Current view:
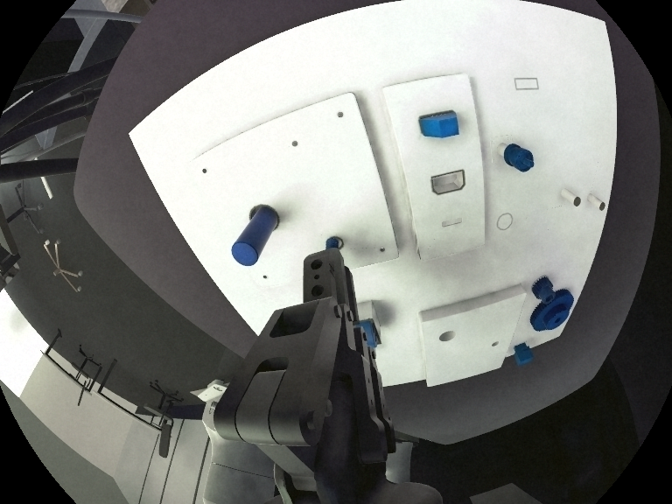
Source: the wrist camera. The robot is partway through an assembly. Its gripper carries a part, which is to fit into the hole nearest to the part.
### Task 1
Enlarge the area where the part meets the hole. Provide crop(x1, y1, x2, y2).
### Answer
crop(280, 200, 380, 300)
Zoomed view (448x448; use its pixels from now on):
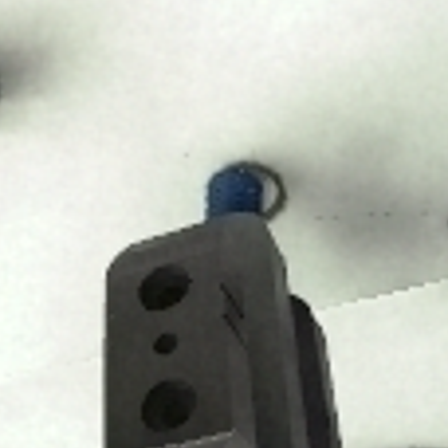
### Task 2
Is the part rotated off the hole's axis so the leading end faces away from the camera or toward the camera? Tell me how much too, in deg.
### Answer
Unclear from this view: probably between 29 degrees toward and 1 degree away. A closer look or another angle would help.
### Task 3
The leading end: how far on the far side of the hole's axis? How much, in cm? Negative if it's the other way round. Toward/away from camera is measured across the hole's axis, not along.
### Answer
-0.3
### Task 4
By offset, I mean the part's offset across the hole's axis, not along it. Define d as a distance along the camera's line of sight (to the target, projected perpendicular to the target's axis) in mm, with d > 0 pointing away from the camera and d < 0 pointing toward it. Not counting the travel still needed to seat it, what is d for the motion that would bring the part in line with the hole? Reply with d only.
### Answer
3
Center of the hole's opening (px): (245, 196)
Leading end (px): (235, 185)
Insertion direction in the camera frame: [0.05, -0.58, 0.82]
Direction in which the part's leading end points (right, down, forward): [0.06, -0.77, 0.64]
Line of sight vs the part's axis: 48 degrees
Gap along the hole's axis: 0.2 cm
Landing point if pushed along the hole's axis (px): (236, 176)
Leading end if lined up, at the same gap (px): (245, 204)
